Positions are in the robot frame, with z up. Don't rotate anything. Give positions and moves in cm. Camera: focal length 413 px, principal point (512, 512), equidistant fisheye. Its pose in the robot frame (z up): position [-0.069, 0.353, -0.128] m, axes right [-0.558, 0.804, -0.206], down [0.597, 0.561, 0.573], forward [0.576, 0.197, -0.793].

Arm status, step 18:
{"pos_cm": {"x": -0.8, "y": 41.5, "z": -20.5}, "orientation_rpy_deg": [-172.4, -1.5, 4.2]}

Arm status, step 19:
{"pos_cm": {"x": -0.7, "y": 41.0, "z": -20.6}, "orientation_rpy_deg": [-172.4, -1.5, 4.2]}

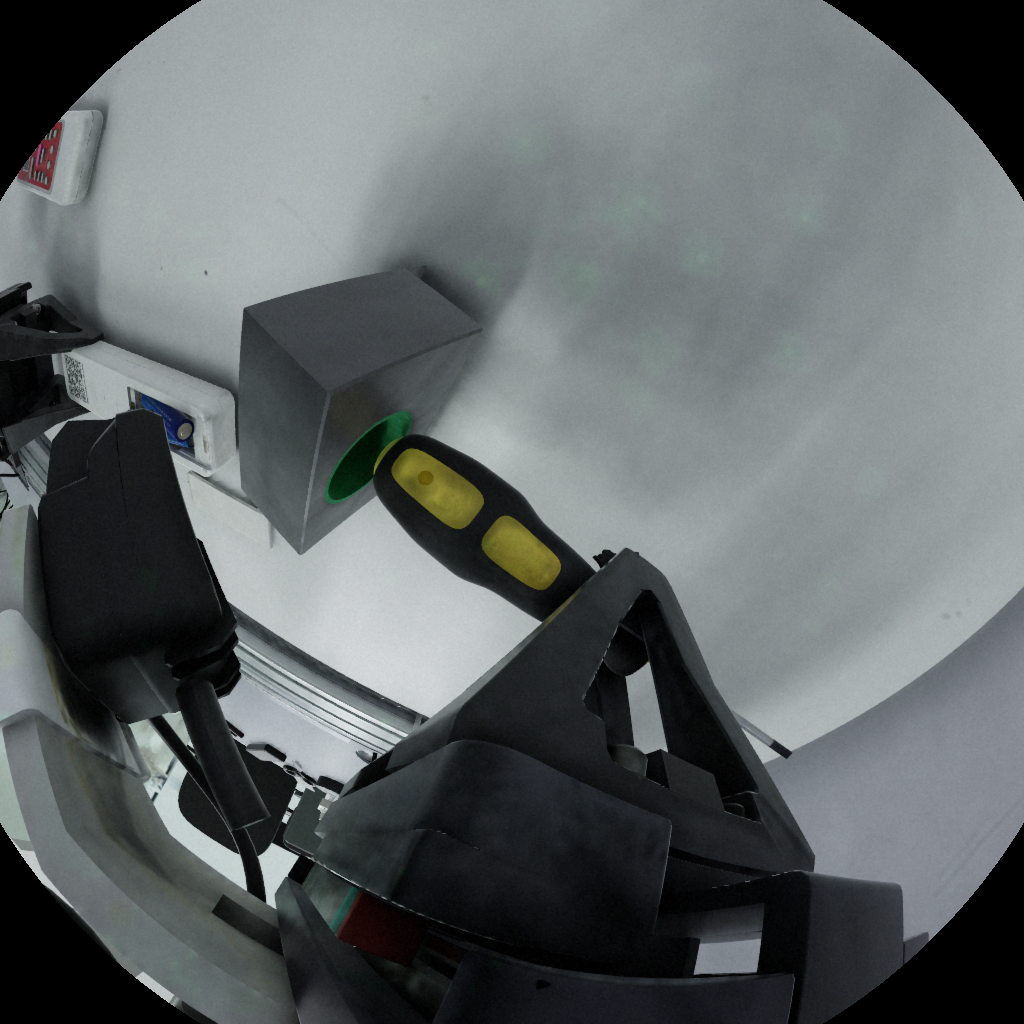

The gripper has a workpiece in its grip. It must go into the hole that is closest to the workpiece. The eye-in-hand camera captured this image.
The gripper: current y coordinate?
41.0
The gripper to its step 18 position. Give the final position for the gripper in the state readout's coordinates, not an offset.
{"x": -0.8, "y": 41.5, "z": -20.5}
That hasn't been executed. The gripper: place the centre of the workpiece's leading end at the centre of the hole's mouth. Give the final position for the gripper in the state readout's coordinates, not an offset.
{"x": -0.8, "y": 40.8, "z": -20.0}
